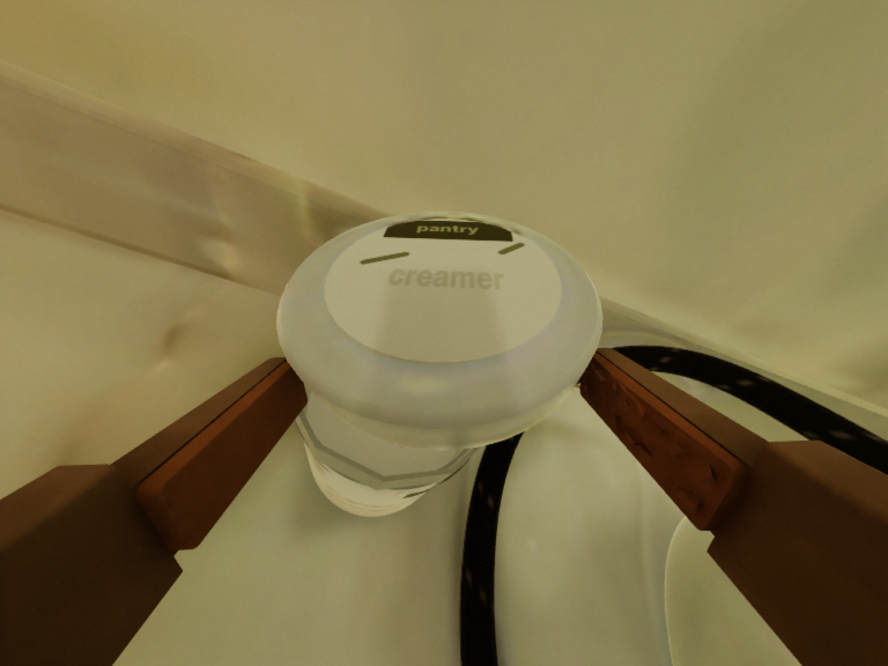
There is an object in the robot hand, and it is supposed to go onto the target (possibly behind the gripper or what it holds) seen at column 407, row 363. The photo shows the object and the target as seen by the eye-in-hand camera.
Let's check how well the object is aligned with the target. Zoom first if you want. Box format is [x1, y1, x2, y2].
[250, 120, 690, 560]
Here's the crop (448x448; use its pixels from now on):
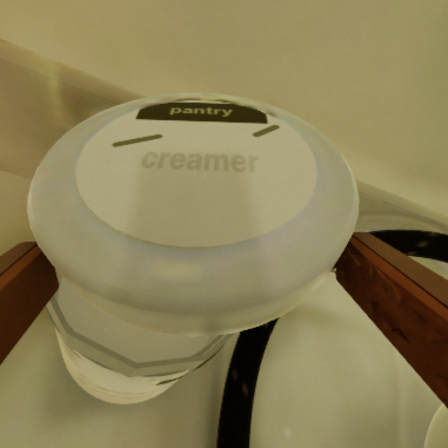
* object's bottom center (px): (195, 197)
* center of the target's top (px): (160, 248)
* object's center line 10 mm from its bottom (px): (195, 173)
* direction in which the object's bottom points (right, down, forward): [0.01, 0.67, 0.75]
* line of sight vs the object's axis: 46°
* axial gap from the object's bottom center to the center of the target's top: 25.1 mm
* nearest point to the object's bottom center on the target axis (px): (179, 204)
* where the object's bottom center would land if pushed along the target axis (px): (174, 240)
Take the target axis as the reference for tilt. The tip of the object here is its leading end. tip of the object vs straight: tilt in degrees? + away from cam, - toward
+6°
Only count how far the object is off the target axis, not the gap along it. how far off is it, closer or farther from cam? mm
farther, 6.0 mm
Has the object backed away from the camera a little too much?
Yes
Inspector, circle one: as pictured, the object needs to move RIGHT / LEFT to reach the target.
Left
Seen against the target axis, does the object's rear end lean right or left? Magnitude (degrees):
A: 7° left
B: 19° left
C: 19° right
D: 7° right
B
